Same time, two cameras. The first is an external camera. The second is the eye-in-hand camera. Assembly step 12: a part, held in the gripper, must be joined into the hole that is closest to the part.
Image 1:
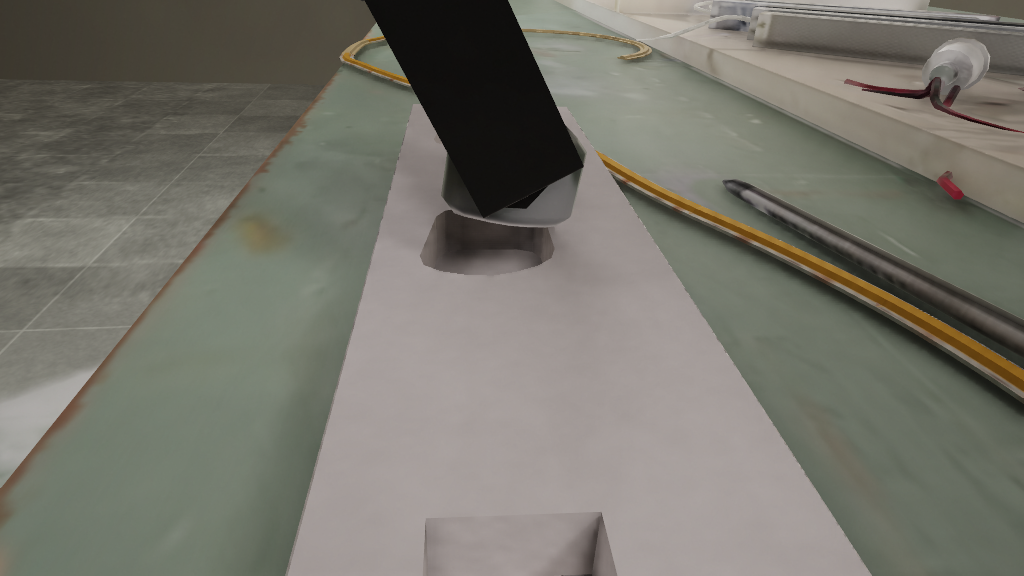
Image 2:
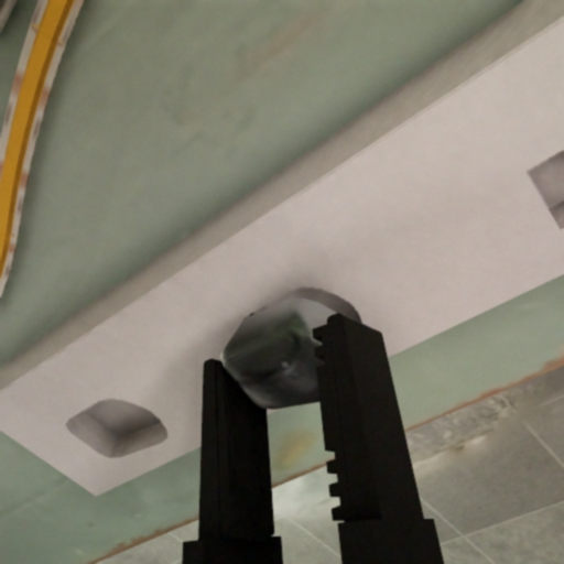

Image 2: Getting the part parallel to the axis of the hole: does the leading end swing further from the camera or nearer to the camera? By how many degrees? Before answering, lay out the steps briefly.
Leading end at [303, 335]
10 mm back along its center line: [290, 363]
If it were straight, that would be at [300, 365]
The difference has a component of 0.1 px nearer to the camera
At about 3.29 px/mm, that's 0.1 / 3.29 = 0.0 mm
Its back end leans asin(0.0 / 10) = 0° that way
So: 0 degrees
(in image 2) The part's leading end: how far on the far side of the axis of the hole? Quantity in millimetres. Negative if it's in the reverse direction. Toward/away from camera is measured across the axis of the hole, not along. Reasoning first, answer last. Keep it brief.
Image 2: leading end at [303, 335], hole at [304, 329]
Image 1: leading end at [504, 209], hole at [487, 238]
Let g be the gap along the axis, d the offset away from image 2's camera, and s the offset to the right in image 2
s ≈ -0.1 mm
In image 2 it looks 1.4 mm out along the axis: 0.65 g + 0.76 d = 1.4
In image 1 it looks 4.9 mm out along the axis: 0.91 g + 0.26 d - 0.33 s = 4.9
Solving: g = 6.4 mm, d = -3.6 mm
So: -3.6
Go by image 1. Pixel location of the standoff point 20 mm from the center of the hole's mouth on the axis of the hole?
[489, 126]
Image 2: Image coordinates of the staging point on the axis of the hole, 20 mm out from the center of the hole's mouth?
[298, 388]
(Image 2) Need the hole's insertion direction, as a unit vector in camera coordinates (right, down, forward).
[0.09, -0.58, 0.81]
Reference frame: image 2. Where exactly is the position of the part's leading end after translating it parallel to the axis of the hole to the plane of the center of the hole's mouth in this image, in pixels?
[304, 318]
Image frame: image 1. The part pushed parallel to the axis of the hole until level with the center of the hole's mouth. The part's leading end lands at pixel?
[503, 243]
